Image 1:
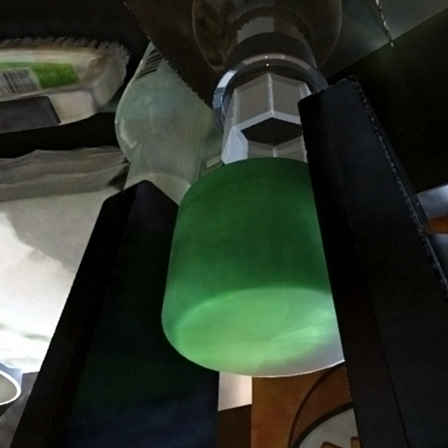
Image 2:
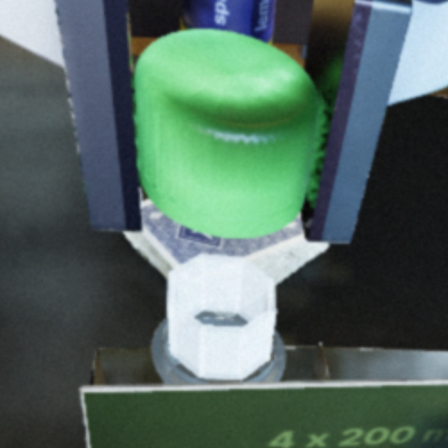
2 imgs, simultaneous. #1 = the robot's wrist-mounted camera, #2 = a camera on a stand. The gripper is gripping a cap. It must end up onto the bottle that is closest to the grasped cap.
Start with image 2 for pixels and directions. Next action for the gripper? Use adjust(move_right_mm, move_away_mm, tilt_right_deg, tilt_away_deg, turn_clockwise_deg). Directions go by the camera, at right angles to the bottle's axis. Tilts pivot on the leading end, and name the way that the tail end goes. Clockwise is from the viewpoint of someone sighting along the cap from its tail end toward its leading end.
adjust(0.6, -4.2, 0, 1, 0)
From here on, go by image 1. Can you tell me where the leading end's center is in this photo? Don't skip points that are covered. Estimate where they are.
(265, 221)
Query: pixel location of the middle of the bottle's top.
(274, 155)
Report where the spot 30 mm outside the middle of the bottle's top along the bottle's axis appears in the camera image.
(285, 303)
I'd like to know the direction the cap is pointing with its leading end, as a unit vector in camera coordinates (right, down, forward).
[-0.01, -0.63, 0.77]
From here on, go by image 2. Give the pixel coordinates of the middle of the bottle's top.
(222, 292)
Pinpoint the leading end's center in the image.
(224, 183)
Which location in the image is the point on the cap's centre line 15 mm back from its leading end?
(229, 89)
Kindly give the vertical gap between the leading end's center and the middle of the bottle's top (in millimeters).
19 mm
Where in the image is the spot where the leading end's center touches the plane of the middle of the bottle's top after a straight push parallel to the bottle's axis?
(220, 275)
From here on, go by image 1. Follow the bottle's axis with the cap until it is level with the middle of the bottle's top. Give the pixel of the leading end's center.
(262, 140)
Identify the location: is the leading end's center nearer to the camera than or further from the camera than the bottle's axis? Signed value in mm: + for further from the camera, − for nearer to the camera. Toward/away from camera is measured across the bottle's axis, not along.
-4
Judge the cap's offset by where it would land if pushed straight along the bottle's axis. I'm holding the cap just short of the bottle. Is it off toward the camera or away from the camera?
It's off toward the camera.
